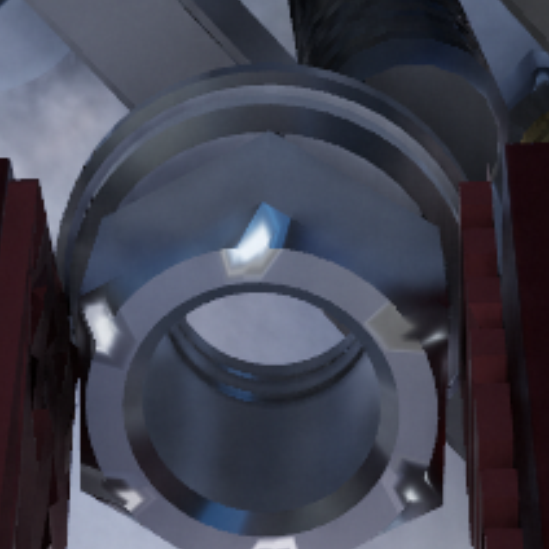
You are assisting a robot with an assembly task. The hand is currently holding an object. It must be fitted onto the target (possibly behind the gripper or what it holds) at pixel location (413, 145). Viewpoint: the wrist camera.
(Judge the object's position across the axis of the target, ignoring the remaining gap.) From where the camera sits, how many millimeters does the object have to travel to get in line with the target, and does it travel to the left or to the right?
12 mm, to the right
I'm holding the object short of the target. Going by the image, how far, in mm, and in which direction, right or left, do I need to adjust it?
12 mm, right
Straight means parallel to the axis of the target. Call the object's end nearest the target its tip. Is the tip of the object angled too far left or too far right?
Too far right
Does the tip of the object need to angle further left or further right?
Further left
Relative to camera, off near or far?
Far
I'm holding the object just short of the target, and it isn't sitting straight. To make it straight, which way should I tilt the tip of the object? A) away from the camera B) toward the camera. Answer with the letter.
B
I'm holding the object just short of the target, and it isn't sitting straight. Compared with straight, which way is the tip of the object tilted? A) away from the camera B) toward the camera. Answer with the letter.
A
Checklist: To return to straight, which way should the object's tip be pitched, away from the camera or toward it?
The tip should be pitched 2° toward the camera.
